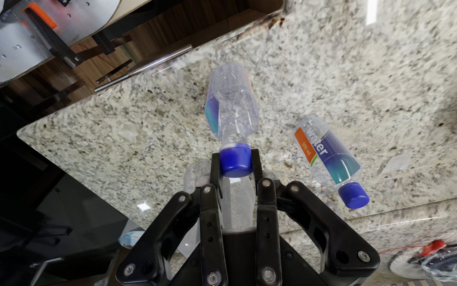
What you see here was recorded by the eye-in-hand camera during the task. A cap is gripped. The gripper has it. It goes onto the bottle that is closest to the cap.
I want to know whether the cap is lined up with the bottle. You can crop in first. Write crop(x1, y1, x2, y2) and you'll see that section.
crop(180, 110, 280, 210)
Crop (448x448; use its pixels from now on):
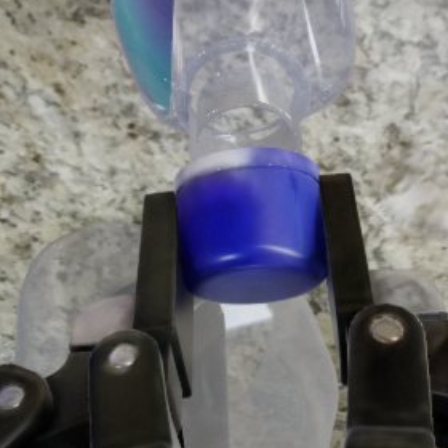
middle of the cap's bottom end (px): [246, 179]
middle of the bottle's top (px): [246, 147]
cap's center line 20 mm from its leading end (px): [254, 271]
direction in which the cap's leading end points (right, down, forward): [-0.06, -0.89, 0.45]
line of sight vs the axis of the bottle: 38 degrees
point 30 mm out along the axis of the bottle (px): [254, 243]
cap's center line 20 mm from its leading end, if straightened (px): [252, 247]
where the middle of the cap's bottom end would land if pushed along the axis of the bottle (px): [243, 146]
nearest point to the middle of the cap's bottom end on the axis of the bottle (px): [248, 181]
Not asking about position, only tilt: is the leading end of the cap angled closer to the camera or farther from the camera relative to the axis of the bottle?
closer
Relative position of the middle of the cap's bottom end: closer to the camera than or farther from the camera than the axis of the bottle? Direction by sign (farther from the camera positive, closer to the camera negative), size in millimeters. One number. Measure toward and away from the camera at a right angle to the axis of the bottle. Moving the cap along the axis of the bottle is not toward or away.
-0.5
